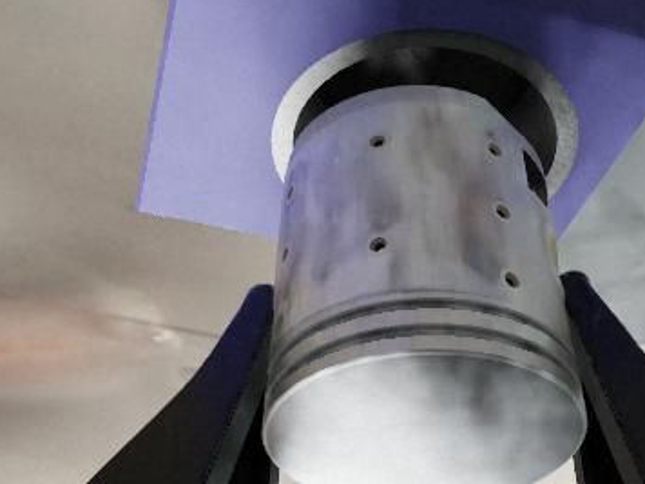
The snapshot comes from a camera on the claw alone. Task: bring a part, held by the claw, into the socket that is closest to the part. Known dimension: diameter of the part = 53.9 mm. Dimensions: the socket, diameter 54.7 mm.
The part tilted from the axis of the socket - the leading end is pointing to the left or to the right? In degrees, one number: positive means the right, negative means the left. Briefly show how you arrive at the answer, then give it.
Leading end at (413, 183)
50 mm back along its center line: (423, 394)
If it were straight, that would be at (419, 395)
The difference has a component of 3.6 px to the right
At about 5.79 px/mm, that's 3.6 / 5.79 = 0.6 mm
Its back end leans asin(0.6 / 50) = 1° that way, so its leading end points to the left
Final answer: -1
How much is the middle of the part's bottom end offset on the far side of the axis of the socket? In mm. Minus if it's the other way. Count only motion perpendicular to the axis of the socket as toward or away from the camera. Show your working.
Leading end at (413, 183), socket at (425, 151)
Gap along the axis ≈ 3.8 mm
Pushed straight in, it lands at (413, 170)
Its miss has a component of 18.7 px further from the camera
Scale that way ≈ 3.33 px/mm
Offset = 18.7 / 3.33 = 5.6 mm
Final answer: 5.6
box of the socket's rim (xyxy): [292, 47, 557, 235]
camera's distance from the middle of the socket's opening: 18.9 cm
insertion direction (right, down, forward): [-0.02, -0.74, 0.67]
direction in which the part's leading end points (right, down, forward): [-0.03, -0.74, 0.68]
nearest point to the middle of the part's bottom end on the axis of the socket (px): (425, 164)
